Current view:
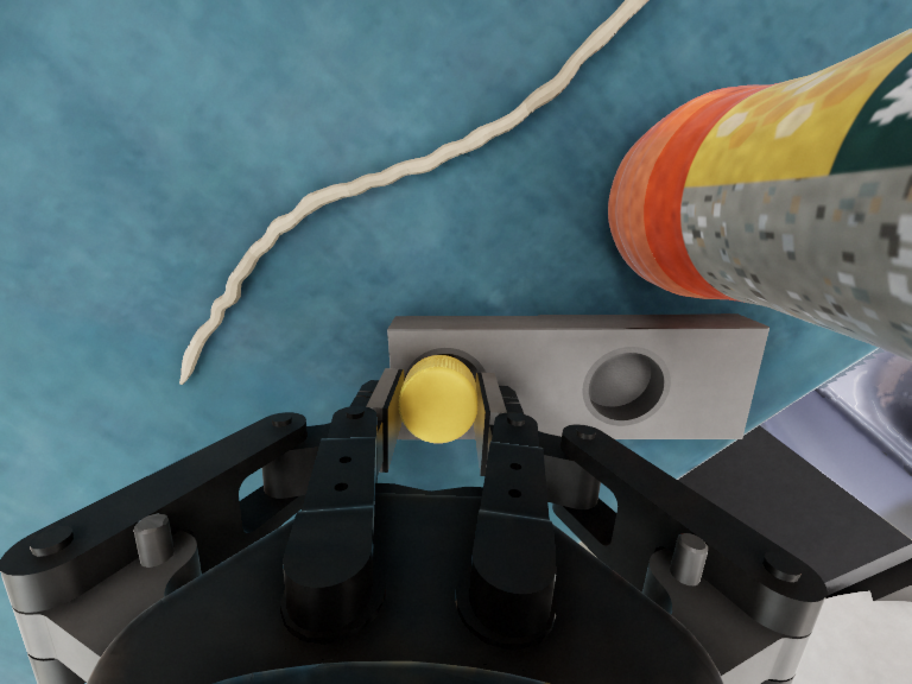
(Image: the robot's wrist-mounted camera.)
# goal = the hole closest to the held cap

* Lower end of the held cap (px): (439, 390)
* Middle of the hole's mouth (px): (446, 388)
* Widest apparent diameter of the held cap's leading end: 73 px
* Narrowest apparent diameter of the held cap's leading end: 70 px
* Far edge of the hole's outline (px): (442, 420)
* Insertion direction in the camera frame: [0.02, -0.32, 0.95]
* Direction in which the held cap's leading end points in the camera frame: [-0.01, -0.15, 0.99]
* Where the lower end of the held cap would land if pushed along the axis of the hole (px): (440, 387)
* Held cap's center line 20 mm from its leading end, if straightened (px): (436, 415)
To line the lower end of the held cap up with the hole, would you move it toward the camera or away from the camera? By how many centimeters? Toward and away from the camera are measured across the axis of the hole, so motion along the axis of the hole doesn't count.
0.0 cm
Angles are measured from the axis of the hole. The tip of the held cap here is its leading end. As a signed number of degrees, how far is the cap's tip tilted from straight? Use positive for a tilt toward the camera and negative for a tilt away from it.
-10.0°
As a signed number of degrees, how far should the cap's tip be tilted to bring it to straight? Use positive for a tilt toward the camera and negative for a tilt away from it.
+10.0°
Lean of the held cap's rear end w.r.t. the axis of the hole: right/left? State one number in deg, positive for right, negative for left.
0.4
